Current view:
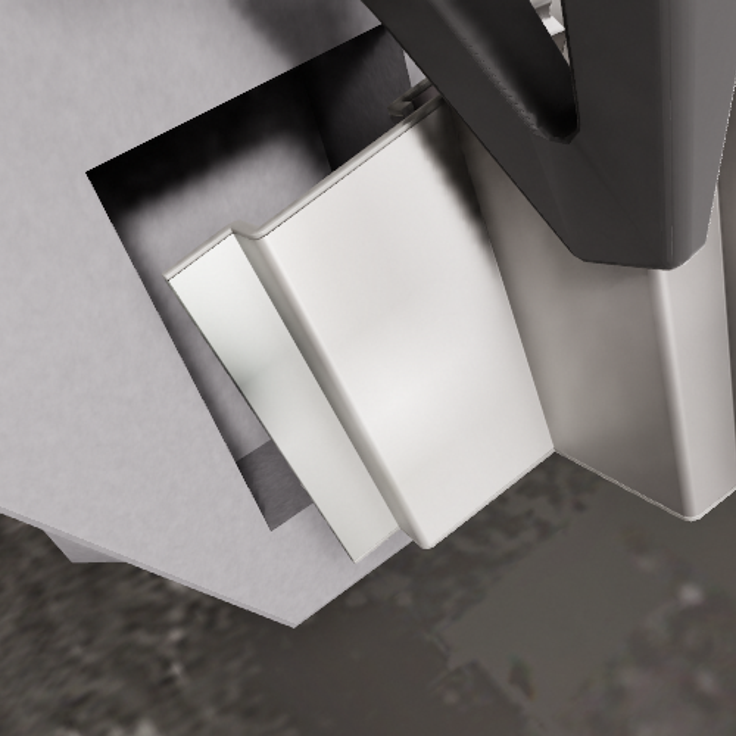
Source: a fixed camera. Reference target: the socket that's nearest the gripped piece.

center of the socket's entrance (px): (326, 303)
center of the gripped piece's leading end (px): (397, 347)
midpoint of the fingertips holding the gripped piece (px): (682, 223)
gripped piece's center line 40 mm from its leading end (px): (584, 439)
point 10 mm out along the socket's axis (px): (362, 310)
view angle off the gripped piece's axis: 35°
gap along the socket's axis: 9 mm
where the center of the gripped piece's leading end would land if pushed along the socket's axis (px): (364, 339)
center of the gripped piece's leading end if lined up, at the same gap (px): (358, 309)

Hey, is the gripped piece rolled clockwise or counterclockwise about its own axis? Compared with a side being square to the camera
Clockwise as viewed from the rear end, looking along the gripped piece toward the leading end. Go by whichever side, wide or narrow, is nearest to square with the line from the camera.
clockwise

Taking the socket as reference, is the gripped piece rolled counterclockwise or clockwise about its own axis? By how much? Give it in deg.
counterclockwise, 8°

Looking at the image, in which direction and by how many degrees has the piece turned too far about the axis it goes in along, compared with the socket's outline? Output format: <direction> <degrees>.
counterclockwise 8

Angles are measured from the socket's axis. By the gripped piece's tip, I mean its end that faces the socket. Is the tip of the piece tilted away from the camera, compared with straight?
Yes

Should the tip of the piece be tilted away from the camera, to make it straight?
No

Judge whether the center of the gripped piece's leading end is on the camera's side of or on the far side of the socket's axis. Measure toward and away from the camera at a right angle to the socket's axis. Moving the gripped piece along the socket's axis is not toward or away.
far side

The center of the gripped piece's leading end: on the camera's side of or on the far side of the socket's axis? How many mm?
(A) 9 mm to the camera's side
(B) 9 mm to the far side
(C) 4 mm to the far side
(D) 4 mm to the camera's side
B

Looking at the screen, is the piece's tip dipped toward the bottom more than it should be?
No

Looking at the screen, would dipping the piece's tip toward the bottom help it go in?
Yes
